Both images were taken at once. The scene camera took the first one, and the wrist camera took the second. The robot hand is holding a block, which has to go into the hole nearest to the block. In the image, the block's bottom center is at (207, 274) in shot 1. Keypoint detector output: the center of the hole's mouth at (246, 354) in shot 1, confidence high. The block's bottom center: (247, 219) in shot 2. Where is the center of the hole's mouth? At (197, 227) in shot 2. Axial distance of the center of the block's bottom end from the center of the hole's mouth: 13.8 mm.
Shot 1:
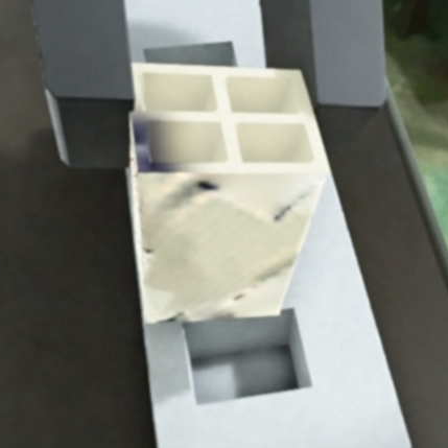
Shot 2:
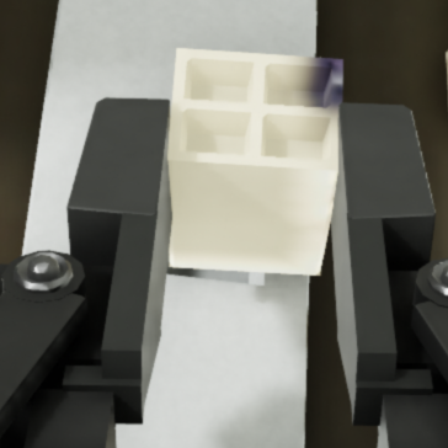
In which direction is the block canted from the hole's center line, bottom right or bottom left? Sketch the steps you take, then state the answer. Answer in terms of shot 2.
Bottom at (247, 219)
20 mm back along its center line: (255, 129)
If it were straight, that would be at (282, 133)
The difference has a component of 27.1 px left
At about 9.57 px/mm, that's 27.1 / 9.57 = 2.8 mm
Its top leans asin(2.8 / 20) = 8° that way, so its bottom points right
Answer: right
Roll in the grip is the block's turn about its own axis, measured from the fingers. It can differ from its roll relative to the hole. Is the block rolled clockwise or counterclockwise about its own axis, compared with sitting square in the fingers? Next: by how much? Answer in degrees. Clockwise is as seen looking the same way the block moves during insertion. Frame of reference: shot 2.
clockwise, 1°
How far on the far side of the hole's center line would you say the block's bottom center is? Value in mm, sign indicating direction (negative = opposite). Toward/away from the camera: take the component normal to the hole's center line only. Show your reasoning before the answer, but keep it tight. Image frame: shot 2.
Shot 2: bottom at (247, 219), hole at (197, 227)
Shot 1: bottom at (207, 274), hole at (246, 354)
Let g be the gap along the axis, d the offset away from shot 2's camera, and s the offset to the right in shot 2
s ≈ 5.4 mm
In shot 2 it looks 2.8 mm out along the axis: 0.47 g + 0.88 d - 0.03 s = 2.8
In shot 1 it looks 10.6 mm out along the axis: 0.47 g - 0.88 d + 0.09 s = 10.6
Solving: g = 13.9 mm, d = -4.1 mm
Answer: -4.1
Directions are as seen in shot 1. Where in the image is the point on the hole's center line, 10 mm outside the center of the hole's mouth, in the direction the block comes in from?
(245, 319)
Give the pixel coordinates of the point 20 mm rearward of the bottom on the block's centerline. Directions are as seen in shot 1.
(222, 152)
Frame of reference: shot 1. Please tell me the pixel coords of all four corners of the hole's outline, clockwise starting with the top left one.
(181, 323), (294, 307), (313, 387), (193, 405)
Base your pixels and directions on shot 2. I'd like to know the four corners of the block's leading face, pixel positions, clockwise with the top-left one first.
(177, 165), (322, 174), (320, 275), (169, 267)
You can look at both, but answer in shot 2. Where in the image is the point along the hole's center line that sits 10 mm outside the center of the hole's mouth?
(209, 190)
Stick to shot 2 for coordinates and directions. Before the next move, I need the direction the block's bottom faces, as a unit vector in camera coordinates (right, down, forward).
[-0.09, 0.49, 0.87]
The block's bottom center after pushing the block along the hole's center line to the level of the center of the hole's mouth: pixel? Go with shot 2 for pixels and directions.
(227, 268)
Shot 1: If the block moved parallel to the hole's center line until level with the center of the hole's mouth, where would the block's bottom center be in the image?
(213, 328)
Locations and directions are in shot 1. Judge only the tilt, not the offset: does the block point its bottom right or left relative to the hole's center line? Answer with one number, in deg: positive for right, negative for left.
-8
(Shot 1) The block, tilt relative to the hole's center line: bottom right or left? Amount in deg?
left, 8°
